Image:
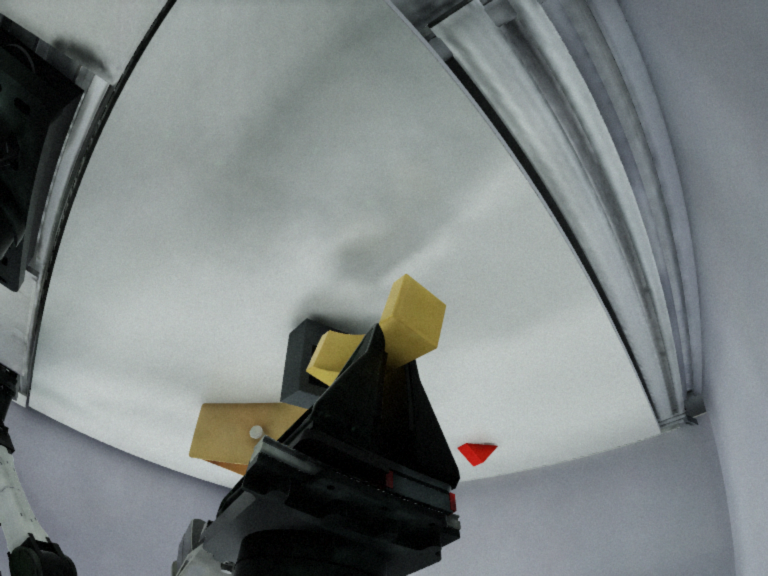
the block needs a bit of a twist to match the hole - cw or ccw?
ccw
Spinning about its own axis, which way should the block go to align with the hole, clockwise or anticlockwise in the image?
It should go anticlockwise.
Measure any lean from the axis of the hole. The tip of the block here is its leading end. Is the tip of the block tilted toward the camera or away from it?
away
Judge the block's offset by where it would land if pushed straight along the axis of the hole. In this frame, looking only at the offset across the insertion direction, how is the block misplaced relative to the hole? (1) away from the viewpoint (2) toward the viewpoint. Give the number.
2
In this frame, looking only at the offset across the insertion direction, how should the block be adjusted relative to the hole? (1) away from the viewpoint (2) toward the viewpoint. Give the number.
1
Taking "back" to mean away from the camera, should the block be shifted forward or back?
back
